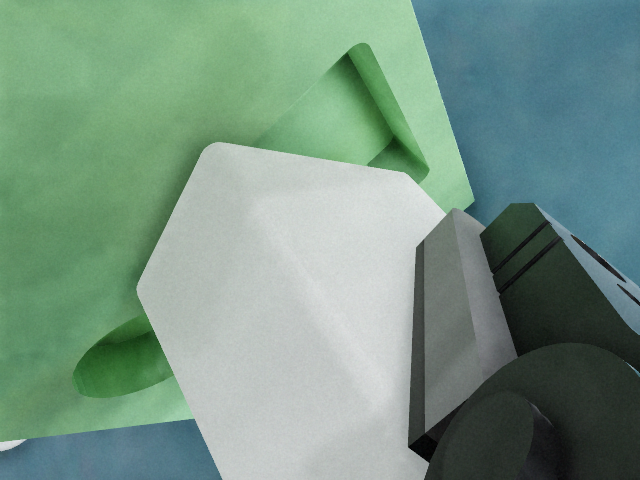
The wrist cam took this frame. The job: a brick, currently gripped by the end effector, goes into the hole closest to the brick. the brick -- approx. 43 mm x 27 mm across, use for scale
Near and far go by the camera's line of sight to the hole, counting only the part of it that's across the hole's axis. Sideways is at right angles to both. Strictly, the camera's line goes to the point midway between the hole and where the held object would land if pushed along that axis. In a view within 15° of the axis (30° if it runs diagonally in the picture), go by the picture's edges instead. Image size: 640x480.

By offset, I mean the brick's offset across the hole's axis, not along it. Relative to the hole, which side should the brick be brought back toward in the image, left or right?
Right
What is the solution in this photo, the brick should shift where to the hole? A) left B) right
B
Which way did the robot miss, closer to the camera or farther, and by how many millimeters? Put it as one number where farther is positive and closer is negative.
-5.6 mm
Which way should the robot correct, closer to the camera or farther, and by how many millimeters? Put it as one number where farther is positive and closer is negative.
+5.6 mm
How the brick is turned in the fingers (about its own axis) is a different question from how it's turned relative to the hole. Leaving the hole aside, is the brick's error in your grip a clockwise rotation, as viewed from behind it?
No
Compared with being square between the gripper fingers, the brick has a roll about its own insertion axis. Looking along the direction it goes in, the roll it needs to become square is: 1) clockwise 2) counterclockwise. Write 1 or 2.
1
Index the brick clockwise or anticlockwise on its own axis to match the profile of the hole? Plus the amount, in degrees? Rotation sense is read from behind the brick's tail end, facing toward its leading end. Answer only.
clockwise, 24°
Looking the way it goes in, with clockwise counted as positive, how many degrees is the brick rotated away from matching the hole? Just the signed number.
-24
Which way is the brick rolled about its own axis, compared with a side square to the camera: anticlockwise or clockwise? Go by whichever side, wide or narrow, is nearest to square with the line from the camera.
anticlockwise
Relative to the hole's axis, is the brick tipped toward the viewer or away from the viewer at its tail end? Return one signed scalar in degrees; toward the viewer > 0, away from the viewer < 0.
0
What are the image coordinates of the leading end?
[284, 221]
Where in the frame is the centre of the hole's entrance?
[343, 179]
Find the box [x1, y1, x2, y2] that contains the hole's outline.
[204, 34, 431, 261]
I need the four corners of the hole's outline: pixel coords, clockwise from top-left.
[204, 189], [364, 34], [431, 172], [331, 261]
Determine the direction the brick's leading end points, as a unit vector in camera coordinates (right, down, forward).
[-0.53, -0.71, 0.46]
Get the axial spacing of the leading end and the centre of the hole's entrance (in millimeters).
2.6 mm
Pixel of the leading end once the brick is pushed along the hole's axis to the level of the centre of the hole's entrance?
[276, 210]
